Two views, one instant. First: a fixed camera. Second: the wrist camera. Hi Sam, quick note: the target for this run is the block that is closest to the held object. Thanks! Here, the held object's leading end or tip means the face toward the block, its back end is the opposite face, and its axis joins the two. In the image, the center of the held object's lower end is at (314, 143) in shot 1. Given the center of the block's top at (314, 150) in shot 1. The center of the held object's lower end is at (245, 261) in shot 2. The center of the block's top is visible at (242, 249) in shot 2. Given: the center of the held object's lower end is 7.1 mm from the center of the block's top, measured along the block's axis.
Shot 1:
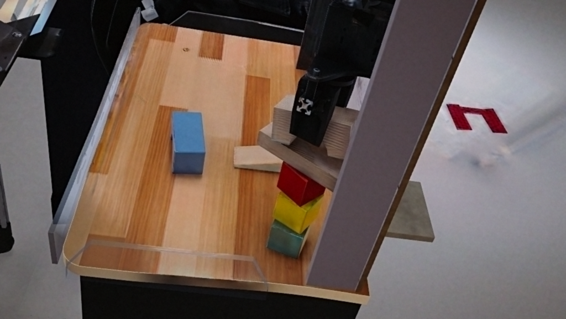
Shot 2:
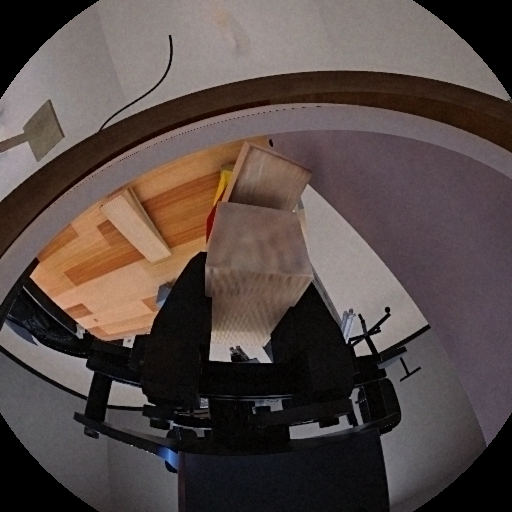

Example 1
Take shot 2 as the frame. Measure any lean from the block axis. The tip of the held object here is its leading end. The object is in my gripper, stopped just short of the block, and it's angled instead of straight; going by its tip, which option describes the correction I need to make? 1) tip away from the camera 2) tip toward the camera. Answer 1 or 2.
1

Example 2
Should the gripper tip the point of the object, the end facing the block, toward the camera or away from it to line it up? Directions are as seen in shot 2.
Away from it

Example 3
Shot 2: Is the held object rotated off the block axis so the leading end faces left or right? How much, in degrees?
Right, 10°

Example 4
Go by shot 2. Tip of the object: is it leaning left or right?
Right.

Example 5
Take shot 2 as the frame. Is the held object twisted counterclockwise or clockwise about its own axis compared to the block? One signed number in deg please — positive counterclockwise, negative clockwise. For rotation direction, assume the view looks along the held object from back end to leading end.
13

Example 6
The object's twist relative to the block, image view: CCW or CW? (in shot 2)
CCW

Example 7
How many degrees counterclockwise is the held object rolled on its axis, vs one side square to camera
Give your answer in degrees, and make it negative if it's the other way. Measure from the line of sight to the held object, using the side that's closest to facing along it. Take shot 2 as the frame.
-8
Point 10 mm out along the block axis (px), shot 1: (317, 140)
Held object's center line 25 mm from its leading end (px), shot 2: (245, 311)
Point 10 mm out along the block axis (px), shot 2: (245, 263)
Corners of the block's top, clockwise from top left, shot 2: (249, 144), (314, 172), (239, 309), (193, 303)
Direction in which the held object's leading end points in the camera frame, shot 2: [-0.02, -0.74, 0.67]
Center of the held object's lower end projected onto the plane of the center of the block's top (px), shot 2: (243, 251)
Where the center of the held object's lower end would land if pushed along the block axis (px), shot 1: (312, 149)

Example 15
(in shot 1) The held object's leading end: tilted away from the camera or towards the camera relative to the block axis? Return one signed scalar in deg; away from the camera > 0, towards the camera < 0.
-9

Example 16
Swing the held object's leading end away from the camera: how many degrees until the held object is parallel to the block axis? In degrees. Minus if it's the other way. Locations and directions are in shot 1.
9
